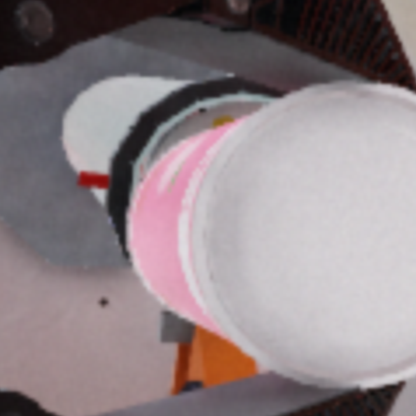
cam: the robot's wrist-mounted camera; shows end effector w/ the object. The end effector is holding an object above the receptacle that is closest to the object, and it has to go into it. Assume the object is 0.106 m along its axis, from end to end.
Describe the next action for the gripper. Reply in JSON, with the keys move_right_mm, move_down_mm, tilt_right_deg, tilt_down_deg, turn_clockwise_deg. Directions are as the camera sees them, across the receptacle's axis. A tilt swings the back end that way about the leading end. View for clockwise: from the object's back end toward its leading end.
{"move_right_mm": 7.4, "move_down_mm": -5.1, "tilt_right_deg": 0, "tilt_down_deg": 8, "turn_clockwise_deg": 0}
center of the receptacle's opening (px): [251, 196]
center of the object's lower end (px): [249, 227]
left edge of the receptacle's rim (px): [131, 207]
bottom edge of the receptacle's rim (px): [261, 292]
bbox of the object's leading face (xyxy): [126, 125, 354, 330]
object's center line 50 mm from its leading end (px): [294, 230]
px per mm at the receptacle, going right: 3.4
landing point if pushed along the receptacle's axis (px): [227, 213]
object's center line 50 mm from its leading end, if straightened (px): [295, 257]
